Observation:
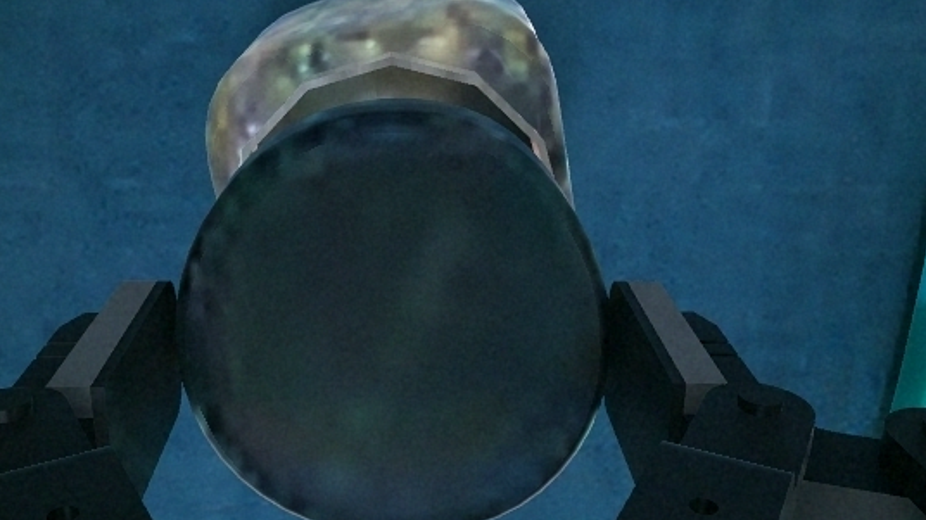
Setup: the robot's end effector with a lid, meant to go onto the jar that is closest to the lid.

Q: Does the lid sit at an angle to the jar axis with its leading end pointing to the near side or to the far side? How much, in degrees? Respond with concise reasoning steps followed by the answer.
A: Leading end at [400, 307]
10 mm back along its center line: [400, 331]
If it were straight, that would be at [400, 329]
The difference has a component of 2.0 px to the far side
At about 6.24 px/mm, that's 2.0 / 6.24 = 0.3 mm
Its rear end leans asin(0.3 / 10) = 2° that way, so its leading end points to the near side
Answer: near side, 2°
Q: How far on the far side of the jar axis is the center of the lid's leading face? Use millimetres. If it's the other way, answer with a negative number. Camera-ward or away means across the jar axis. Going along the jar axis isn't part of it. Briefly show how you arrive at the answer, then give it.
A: Leading end at [400, 307], jar at [397, 229]
Gap along the axis ≈ 23.9 mm
Pushed straight on, it lands at [399, 264]
Its miss has a component of 35.4 px to the far side
Scale that way ≈ 5.27 px/mm
Offset = 35.4 / 5.27 = 6.7 mm
Answer: 6.7
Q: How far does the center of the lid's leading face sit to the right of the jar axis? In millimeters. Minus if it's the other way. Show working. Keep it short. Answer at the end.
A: Leading end at [400, 307], jar at [397, 229]
Gap along the axis ≈ 23.9 mm
Pushed straight on, it lands at [399, 264]
Its miss has a component of 2.5 px right
Scale that way ≈ 5.48 px/mm
Offset = 2.5 / 5.48 = 0.5 mm
Answer: 0.5
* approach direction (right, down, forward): [-0.06, -0.26, 0.96]
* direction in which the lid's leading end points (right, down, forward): [-0.06, -0.29, 0.95]
